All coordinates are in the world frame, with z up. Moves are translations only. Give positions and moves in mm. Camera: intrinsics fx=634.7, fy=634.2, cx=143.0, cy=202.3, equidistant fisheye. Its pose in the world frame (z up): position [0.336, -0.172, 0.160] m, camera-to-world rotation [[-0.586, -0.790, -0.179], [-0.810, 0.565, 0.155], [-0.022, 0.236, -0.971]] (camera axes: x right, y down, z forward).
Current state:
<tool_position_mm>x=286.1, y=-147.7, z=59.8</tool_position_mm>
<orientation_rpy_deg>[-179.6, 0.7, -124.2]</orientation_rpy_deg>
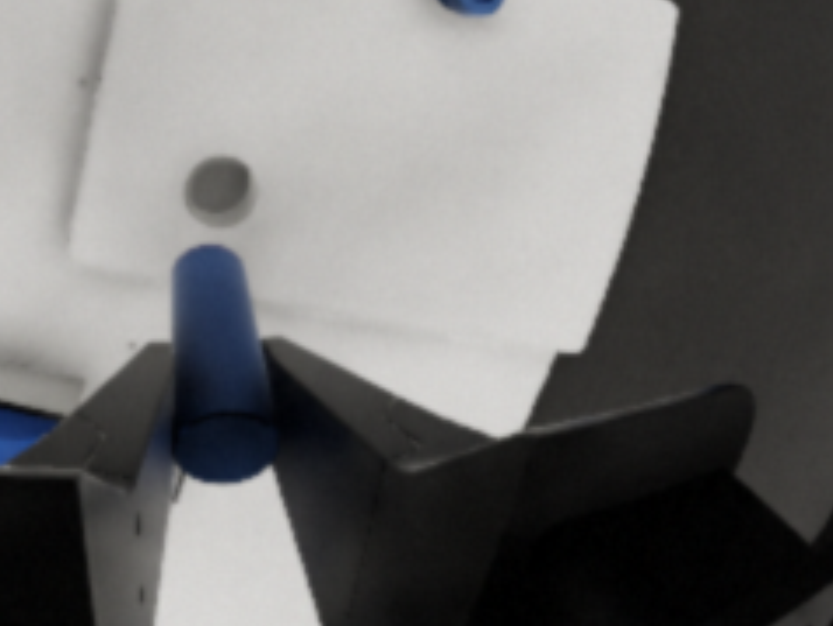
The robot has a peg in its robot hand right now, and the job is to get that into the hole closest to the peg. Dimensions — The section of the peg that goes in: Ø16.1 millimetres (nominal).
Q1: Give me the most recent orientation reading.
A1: [-179.6, 0.7, -124.2]
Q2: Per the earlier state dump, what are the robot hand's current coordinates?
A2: x=286.1, y=-147.7, z=59.8
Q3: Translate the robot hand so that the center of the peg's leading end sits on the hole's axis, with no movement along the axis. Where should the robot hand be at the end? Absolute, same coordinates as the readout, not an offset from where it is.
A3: x=295.9, y=-159.3, z=59.8
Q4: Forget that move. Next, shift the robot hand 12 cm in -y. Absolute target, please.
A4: x=286.1, y=-267.7, z=59.8
